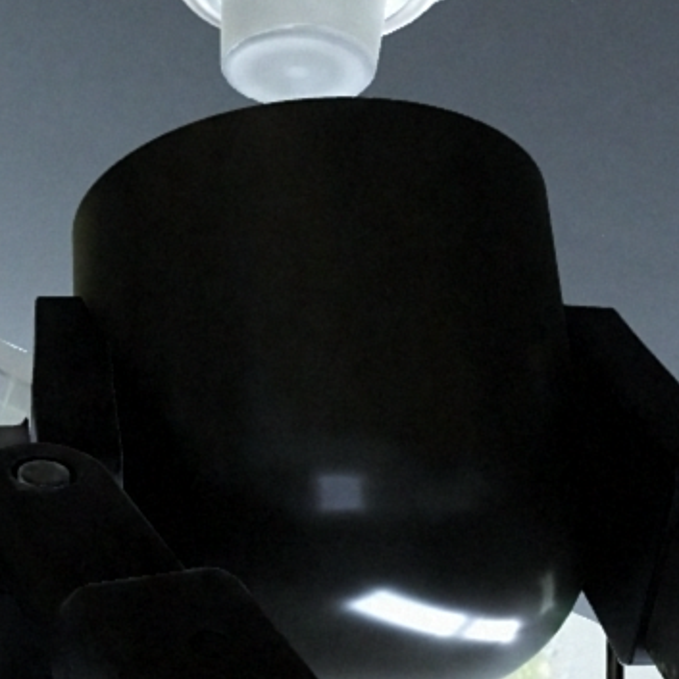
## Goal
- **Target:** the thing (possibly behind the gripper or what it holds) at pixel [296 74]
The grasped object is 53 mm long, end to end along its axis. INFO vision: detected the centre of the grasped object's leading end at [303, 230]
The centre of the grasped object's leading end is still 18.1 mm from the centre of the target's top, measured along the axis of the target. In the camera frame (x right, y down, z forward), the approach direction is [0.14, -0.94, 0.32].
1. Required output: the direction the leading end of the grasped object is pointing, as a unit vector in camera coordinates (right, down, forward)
[0.02, -0.90, 0.43]

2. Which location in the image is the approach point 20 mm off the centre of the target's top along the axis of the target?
[283, 232]

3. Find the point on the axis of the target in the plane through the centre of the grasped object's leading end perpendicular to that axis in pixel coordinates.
[284, 217]

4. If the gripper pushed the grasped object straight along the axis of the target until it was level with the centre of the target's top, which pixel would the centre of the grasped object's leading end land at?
[314, 88]

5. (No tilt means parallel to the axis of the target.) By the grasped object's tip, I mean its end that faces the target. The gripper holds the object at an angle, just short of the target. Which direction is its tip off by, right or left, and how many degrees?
Left, 8 degrees

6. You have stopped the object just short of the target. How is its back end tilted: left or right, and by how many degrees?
Right, 8°

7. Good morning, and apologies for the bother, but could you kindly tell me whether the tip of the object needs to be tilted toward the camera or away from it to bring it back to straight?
Toward

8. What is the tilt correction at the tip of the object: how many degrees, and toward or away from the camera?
5° toward the camera

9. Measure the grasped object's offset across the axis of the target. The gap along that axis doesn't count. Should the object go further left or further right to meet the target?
left

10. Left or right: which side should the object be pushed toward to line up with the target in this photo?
left

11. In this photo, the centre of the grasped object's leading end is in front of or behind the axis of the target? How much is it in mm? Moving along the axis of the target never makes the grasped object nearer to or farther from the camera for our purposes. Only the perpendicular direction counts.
behind, 3.1 mm

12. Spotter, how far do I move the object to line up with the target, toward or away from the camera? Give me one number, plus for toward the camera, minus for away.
+3.1 mm
